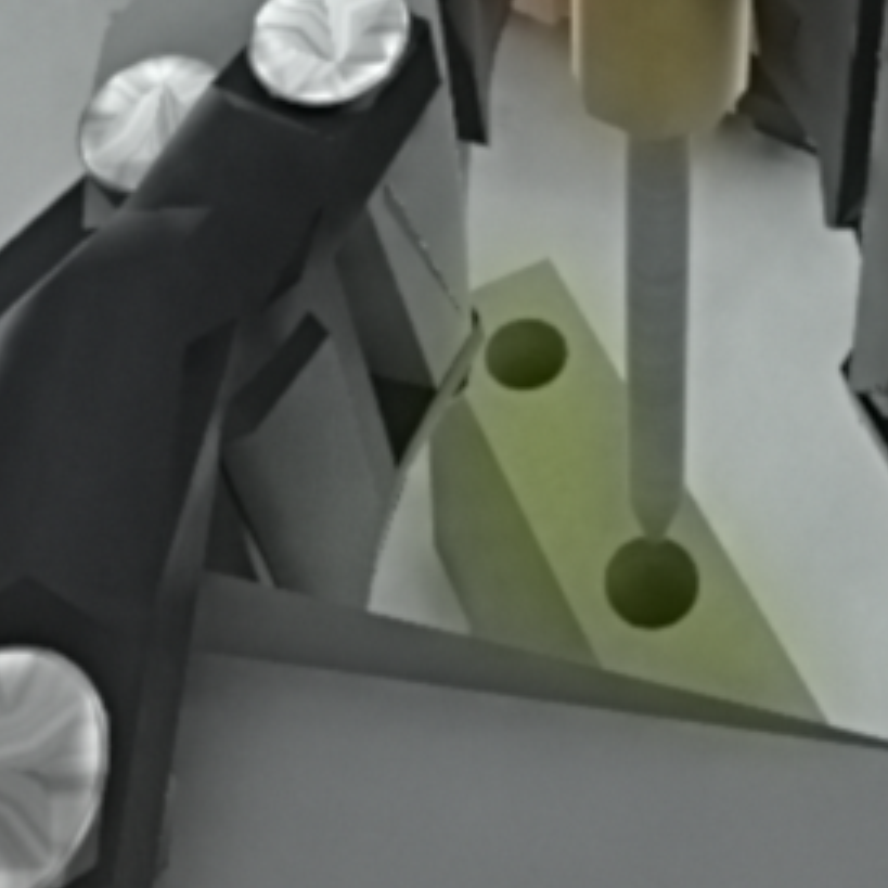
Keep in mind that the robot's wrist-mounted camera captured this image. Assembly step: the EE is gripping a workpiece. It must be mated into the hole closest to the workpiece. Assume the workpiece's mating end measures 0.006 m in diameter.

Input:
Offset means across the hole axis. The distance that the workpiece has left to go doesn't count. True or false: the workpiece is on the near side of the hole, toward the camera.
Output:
True
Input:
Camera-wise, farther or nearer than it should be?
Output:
Nearer
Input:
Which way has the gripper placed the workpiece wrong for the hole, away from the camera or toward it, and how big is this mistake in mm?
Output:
Toward the camera, 4 mm.
